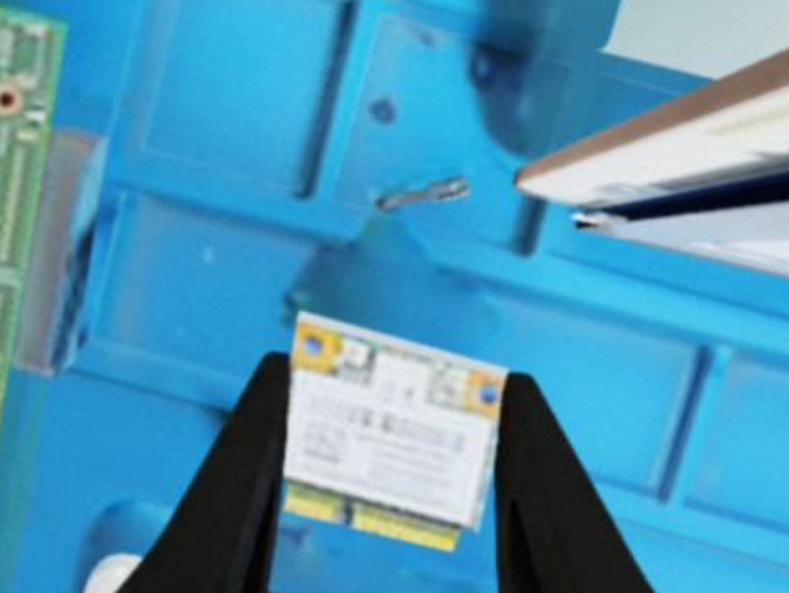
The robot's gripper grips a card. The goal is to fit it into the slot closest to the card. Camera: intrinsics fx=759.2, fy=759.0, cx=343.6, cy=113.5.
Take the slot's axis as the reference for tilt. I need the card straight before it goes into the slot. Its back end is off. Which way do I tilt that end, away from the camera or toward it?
Toward the camera.
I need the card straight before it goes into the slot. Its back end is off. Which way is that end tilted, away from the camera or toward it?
Away from the camera.
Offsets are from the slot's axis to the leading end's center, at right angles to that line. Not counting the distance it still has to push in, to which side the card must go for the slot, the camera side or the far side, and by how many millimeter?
To the camera side, 2 mm.
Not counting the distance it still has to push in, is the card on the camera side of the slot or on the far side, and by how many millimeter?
On the far side, 2 mm.
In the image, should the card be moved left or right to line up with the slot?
Right
